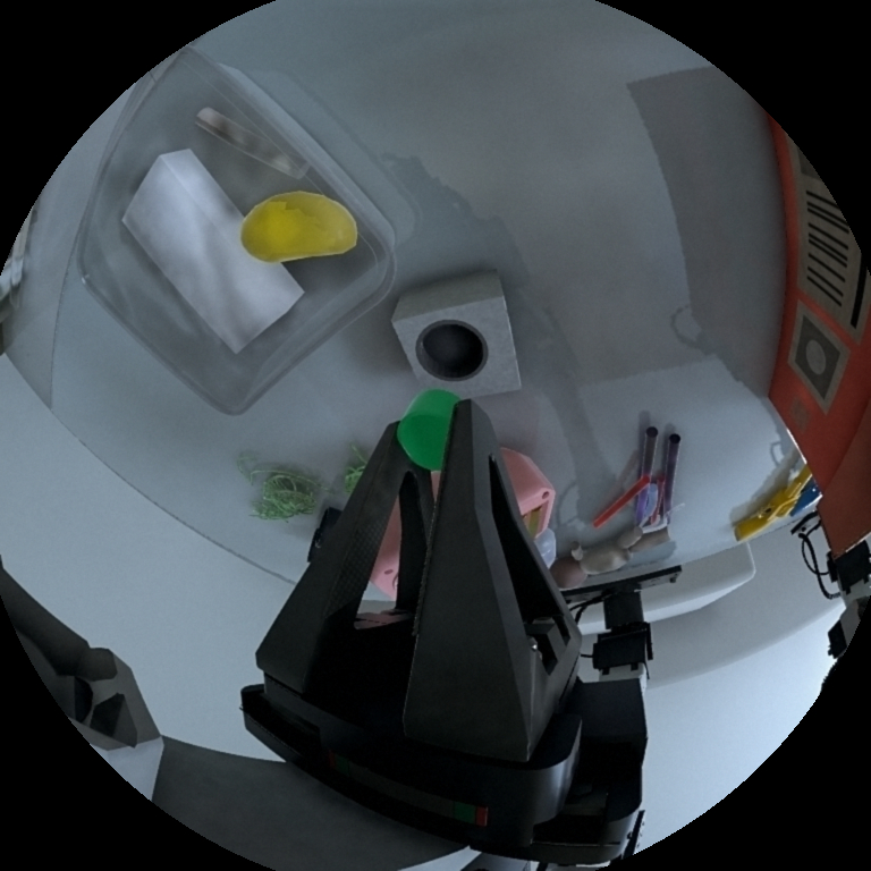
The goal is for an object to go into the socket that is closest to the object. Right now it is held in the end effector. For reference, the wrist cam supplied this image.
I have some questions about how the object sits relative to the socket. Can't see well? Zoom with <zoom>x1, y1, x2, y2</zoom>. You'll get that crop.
<zoom>300, 240, 520, 460</zoom>
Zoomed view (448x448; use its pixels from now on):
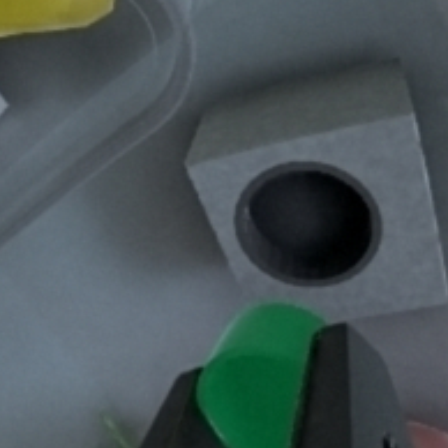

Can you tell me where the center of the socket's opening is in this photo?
(308,228)

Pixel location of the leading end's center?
(287,364)

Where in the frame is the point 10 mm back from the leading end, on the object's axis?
(269,404)

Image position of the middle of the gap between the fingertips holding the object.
(277,362)

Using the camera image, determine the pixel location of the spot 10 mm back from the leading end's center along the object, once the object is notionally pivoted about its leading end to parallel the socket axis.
(283,414)

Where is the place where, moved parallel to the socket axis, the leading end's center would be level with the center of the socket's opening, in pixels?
(296,254)

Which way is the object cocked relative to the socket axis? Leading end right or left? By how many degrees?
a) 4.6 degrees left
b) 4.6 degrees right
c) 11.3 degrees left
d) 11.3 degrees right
d

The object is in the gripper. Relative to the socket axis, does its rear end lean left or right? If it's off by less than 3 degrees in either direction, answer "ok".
left

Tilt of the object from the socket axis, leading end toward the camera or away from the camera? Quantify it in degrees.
10.0 degrees away

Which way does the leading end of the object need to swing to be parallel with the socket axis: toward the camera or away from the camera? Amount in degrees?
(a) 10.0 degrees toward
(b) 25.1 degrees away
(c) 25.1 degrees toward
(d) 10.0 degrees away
a

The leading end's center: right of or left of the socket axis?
left

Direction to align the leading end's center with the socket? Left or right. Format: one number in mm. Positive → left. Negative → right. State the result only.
-2

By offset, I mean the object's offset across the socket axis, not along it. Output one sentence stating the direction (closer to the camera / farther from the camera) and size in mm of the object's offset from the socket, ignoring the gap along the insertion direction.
The object is 6 mm farther from the camera.

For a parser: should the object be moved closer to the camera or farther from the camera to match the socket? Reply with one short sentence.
It should be moved closer to the camera.
